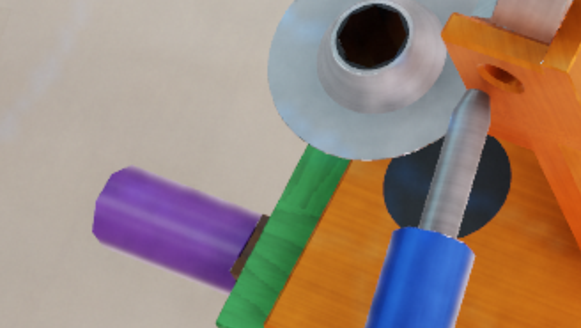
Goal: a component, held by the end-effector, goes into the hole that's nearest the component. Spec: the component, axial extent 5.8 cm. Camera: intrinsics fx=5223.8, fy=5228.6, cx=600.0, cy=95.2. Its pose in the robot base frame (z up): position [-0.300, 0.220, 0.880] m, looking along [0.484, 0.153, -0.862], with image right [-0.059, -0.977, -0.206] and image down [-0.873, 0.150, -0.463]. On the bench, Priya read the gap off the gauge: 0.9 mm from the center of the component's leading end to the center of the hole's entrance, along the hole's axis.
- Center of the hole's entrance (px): (500, 77)
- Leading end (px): (478, 92)
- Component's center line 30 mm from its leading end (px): (424, 276)
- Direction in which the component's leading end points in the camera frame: [0.27, -0.92, 0.27]
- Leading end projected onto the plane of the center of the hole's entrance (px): (481, 87)
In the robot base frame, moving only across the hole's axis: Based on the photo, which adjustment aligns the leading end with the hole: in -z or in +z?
+z
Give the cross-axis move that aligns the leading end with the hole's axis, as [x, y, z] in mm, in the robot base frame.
[-2.5, -4.3, 6.2]
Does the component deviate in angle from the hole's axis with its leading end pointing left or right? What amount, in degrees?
Left, 10°
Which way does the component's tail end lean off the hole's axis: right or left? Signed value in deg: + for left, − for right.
-10
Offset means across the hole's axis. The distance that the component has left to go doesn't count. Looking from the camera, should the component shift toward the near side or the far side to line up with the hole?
Near side
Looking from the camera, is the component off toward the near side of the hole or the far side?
Far side
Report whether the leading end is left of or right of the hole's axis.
Left
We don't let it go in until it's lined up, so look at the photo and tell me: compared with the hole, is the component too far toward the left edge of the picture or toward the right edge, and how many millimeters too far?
Toward the left edge, 2.0 mm
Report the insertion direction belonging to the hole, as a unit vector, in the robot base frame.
[0.88, -0.48, 0.02]
